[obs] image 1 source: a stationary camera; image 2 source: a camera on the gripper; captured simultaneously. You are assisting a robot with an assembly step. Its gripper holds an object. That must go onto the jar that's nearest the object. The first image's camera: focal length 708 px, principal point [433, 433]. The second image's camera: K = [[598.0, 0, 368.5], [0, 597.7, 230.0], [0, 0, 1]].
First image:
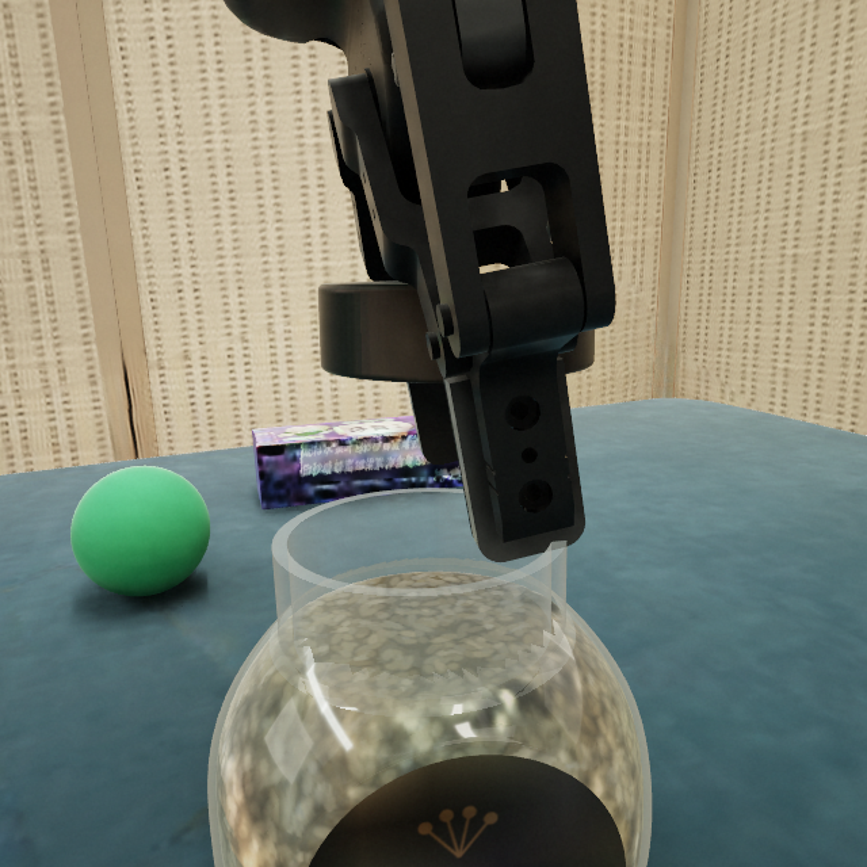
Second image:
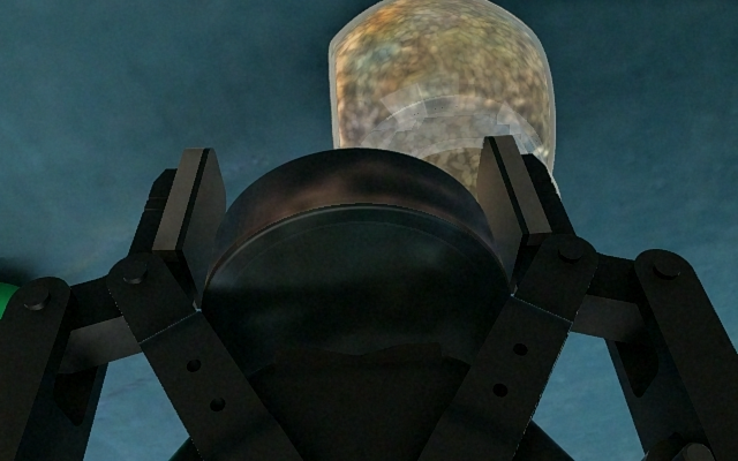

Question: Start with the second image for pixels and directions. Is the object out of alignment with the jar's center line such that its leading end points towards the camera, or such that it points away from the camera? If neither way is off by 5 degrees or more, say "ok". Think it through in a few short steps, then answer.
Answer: If it were straight, the object would be seen about 42° from end-on
It's seen about 41° from end-on
Its rear end leans 42 - 41 = 1° towards the camera, so its leading end points away from the camera
Answer: ok
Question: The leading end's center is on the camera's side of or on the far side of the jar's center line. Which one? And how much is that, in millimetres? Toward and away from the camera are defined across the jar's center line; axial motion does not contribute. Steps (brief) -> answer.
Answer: The second image: leading end at [354, 267], jar at [458, 228]
The first image: leading end at [456, 363], jar at [420, 531]
Let g be the gap along the axis, d the offset away from the second image's camera, and s the offset to the right in the second image
s ≈ -28.4 mm
In the second image it looks 2.2 mm out along the axis: 0.64 g + 0.77 d + 0.1 s = 2.2
In the first image it looks 40.3 mm out along the axis: 0.93 g - 0.1 d - 0.34 s = 40.3
Solving: g = 30.9 mm, d = -19.1 mm
Answer: 19.1 mm to the camera's side
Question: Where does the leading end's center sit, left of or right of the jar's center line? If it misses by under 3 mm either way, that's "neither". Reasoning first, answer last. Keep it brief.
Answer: Leading end at [354, 267], jar at [458, 228]
Gap along the axis ≈ 30.7 mm
Pushed straight on, it lands at [350, 194]
Its miss has a component of 100.0 px left
Scale that way ≈ 3.52 px/mm
Offset = 100.0 / 3.52 = 28.4 mm
Answer: Left
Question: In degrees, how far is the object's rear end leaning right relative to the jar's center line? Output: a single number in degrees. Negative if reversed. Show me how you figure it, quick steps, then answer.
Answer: Leading end at [354, 267]
10 mm back along its center line: [356, 297]
If it were straight, that would be at [356, 297]
The difference has a component of 0.1 px left
At about 4.46 px/mm, that's 0.1 / 4.46 = 0.0 mm
Its rear end leans asin(0.0 / 10) = 0° that way
Answer: 0
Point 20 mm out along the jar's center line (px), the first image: [417, 438]
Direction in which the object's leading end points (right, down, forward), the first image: [0.02, 0.98, 0.22]
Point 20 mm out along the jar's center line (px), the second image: [471, 274]
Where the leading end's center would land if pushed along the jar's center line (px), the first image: [458, 484]
